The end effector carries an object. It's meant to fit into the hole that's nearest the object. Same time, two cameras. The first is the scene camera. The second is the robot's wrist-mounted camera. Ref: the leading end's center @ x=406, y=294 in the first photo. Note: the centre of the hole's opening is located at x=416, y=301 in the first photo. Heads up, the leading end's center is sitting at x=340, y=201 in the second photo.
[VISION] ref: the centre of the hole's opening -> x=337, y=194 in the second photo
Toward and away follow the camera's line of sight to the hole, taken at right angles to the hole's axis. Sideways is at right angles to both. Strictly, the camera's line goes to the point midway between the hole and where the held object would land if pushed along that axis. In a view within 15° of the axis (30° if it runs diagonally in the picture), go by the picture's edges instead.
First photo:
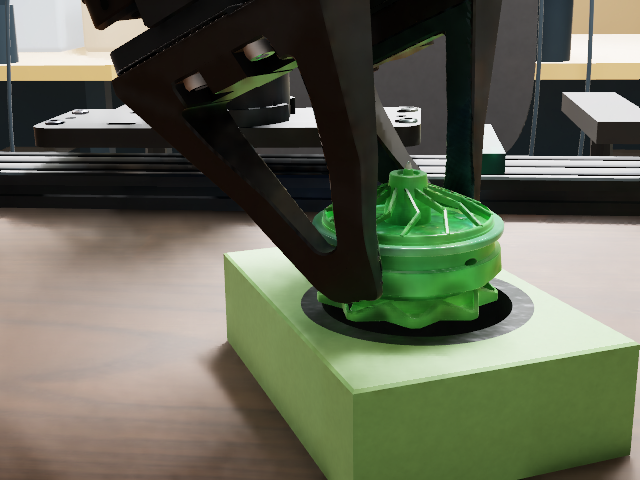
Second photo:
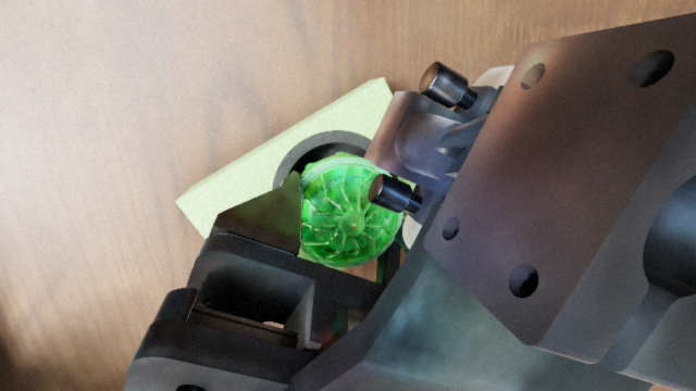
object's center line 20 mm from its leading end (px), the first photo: x=407, y=225
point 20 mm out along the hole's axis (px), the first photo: x=417, y=231
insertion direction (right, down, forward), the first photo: [0.01, 0.96, 0.28]
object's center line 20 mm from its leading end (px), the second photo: x=347, y=213
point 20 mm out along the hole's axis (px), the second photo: x=343, y=207
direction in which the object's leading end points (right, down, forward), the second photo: [-0.17, -0.27, 0.95]
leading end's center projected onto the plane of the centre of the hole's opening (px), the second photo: x=339, y=199
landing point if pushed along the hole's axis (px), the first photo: x=406, y=302
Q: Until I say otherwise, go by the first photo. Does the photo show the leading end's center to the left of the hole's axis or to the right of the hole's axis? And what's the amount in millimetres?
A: 2.8 mm left
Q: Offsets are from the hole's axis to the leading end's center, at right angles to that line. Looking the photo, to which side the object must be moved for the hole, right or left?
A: Right
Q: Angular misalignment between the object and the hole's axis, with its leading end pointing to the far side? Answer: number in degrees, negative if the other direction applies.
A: 1.1
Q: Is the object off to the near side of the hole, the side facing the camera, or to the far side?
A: near
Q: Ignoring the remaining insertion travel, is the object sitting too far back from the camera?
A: No.
